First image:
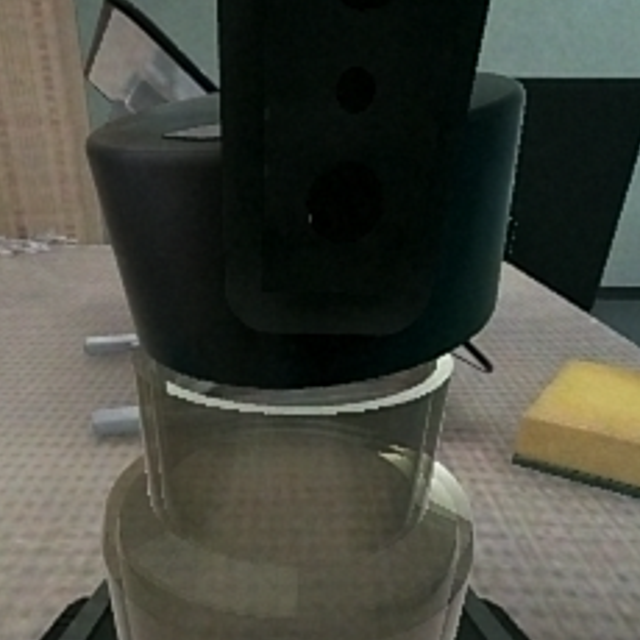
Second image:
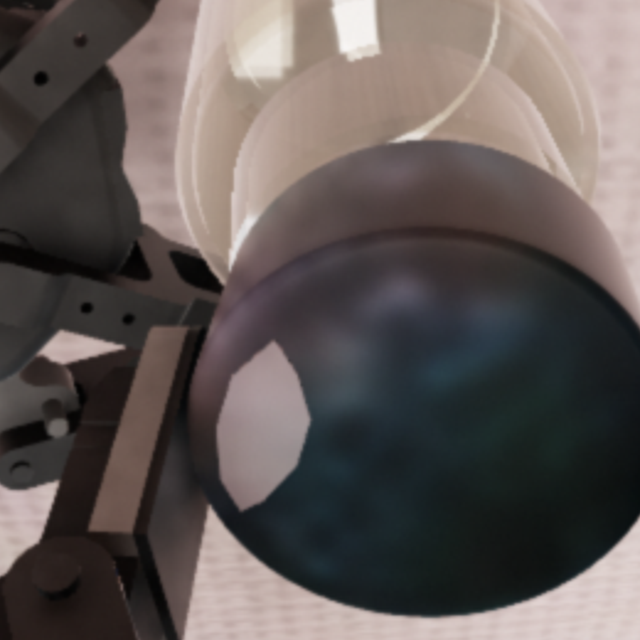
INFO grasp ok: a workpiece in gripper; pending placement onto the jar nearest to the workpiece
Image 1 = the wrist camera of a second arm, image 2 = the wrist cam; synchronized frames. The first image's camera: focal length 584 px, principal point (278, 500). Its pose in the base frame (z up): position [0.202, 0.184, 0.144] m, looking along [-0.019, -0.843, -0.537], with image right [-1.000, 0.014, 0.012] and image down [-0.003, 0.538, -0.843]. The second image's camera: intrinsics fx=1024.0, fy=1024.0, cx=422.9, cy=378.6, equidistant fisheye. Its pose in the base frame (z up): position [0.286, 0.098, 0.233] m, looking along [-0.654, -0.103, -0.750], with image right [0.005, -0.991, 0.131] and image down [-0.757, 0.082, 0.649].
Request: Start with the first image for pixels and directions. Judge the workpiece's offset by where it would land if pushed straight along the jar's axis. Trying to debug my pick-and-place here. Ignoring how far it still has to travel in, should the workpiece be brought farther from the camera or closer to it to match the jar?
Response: Closer

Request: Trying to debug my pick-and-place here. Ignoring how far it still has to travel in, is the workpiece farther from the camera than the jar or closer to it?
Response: Farther

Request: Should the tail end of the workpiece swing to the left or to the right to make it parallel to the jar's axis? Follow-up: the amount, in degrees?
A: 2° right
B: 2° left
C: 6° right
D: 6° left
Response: C

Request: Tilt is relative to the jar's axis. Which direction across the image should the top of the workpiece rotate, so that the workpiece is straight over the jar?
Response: Right

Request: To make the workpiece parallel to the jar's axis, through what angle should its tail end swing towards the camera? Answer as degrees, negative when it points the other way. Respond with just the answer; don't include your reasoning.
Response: -9

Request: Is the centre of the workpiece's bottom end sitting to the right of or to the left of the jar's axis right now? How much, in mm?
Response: Right, 3 mm

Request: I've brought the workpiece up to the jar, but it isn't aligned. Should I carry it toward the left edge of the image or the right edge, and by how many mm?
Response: The left edge, 3 mm
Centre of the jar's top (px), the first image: (291, 349)
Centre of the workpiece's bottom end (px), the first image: (310, 300)
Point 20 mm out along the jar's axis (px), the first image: (295, 225)
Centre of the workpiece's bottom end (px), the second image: (429, 333)
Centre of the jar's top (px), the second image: (416, 283)
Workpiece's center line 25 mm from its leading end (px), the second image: (428, 439)
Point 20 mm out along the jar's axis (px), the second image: (435, 370)
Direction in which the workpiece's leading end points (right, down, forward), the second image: [0.01, -0.56, 0.83]
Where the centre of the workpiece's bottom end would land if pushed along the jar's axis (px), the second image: (421, 300)
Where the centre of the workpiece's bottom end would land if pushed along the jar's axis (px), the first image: (309, 348)
